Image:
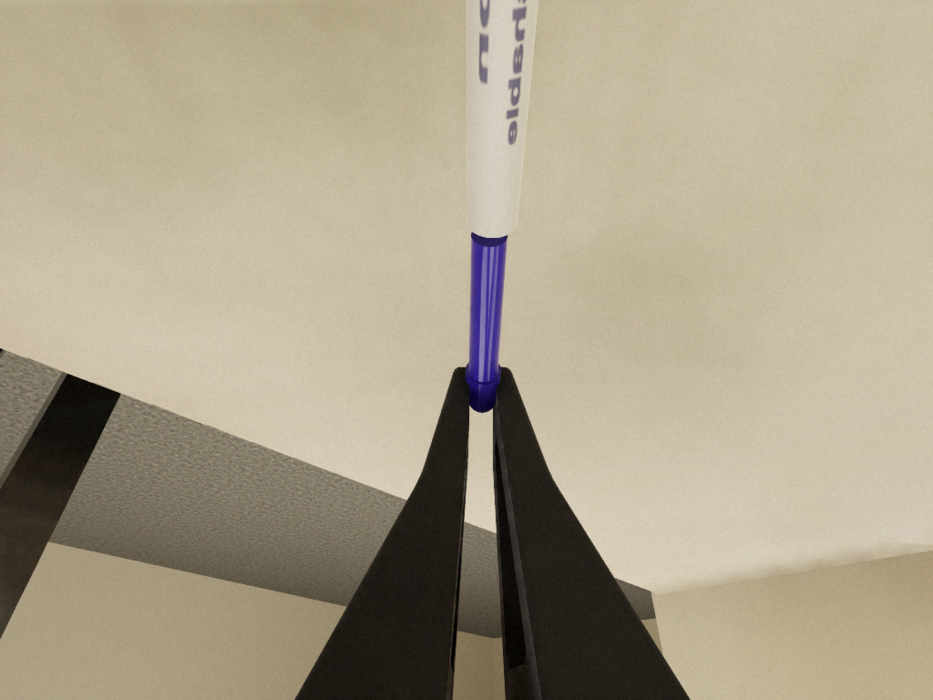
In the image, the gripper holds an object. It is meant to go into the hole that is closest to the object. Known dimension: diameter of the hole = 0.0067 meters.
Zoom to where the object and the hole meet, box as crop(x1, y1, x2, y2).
crop(380, 160, 570, 350)
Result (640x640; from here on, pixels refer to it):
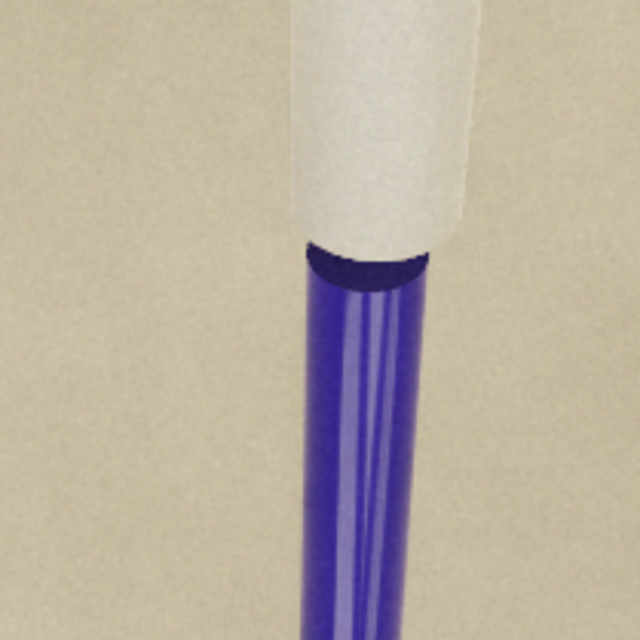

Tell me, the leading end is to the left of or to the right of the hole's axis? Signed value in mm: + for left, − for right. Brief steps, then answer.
Leading end at [367, 252], hole at [376, 205]
Gap along the axis ≈ 2.3 mm
Pushed straight in, it lands at [369, 214]
Its miss has a component of 6.9 px left
Scale that way ≈ 20.98 px/mm
Offset = 6.9 / 20.98 = 0.3 mm
=> 0.3

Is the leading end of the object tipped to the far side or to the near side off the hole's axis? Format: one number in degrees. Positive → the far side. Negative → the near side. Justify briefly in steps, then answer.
Leading end at [367, 252]
20 mm back along its center line: [355, 533]
If it were straight, that would be at [356, 527]
The difference has a component of 6.8 px to the near side
At about 13.09 px/mm, that's 6.8 / 13.09 = 0.5 mm
Its rear end leans asin(0.5 / 20) = 1° that way, so its leading end points to the far side
=> 1

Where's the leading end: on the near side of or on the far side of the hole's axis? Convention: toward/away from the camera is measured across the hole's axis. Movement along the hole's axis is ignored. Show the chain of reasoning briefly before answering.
Leading end at [367, 252], hole at [376, 205]
Gap along the axis ≈ 2.3 mm
Pushed straight in, it lands at [369, 214]
Its miss has a component of 9.1 px to the near side
Scale that way ≈ 13.44 px/mm
Offset = 9.1 / 13.44 = 0.7 mm
=> Near side
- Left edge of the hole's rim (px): [305, 202]
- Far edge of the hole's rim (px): [378, 160]
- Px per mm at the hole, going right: 20.9
